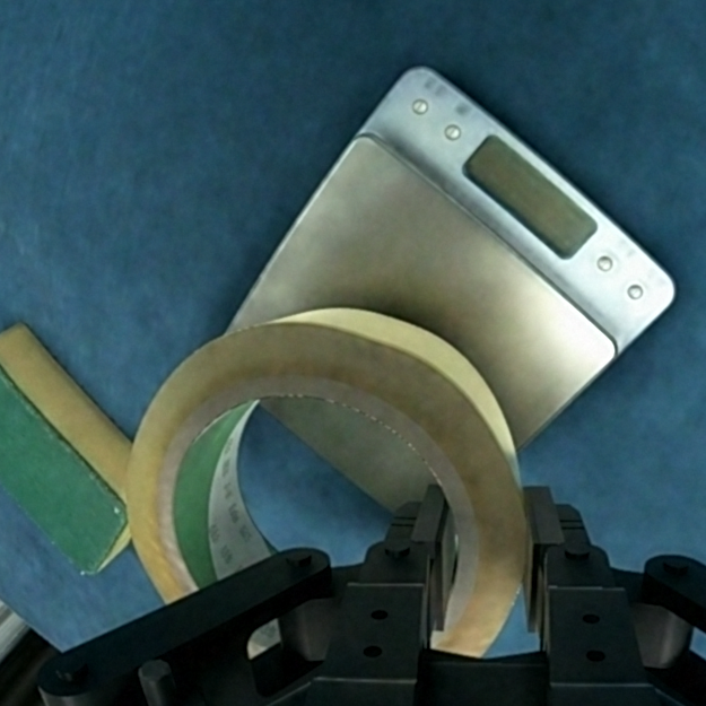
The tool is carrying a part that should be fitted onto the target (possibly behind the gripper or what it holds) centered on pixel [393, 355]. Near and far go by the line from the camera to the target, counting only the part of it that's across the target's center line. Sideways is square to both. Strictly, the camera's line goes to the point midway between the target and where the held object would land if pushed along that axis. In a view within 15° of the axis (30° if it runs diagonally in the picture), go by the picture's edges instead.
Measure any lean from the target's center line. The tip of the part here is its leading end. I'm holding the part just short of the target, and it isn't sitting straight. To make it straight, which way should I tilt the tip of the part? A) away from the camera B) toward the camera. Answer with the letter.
B
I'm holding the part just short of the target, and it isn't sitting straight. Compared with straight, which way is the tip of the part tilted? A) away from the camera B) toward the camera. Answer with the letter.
A
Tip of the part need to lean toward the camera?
Yes
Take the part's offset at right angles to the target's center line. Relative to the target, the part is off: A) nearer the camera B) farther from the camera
B
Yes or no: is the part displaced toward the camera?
No
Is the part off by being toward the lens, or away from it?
Away from the lens, 36.0 mm.
